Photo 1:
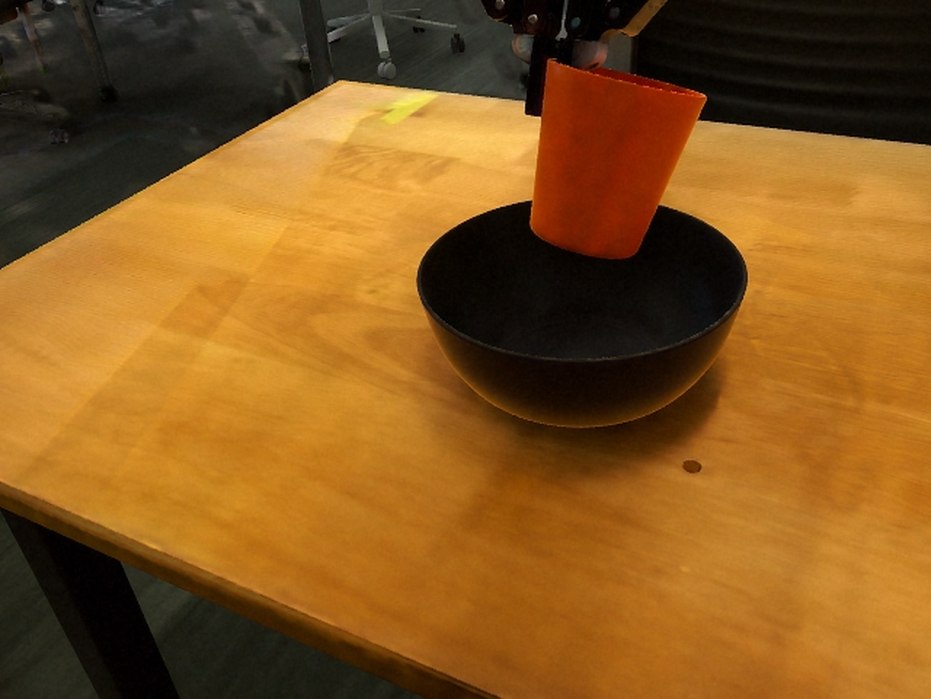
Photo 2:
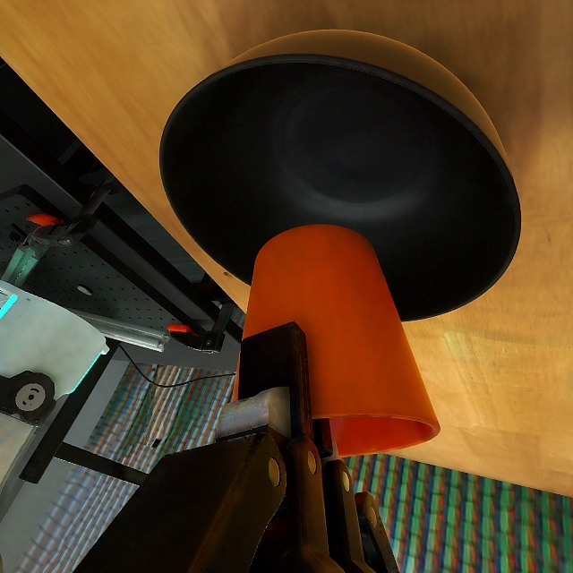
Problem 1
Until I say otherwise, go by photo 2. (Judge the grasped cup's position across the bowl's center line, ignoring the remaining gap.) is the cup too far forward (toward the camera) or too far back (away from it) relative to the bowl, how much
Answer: too far back, 2 mm

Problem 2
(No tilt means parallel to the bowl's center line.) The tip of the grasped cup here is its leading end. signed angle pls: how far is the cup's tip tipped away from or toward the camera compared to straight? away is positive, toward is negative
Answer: +4.0°

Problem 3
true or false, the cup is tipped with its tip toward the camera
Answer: false

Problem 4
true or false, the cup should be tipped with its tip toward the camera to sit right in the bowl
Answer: true

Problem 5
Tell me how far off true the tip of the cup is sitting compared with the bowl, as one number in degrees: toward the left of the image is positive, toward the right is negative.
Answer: 20.0°

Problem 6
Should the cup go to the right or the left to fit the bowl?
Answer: It should go to the left.

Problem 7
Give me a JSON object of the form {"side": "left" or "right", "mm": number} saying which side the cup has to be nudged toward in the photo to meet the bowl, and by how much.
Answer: {"side": "left", "mm": 1}

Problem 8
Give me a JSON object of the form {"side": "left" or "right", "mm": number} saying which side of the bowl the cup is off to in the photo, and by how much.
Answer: {"side": "right", "mm": 1}
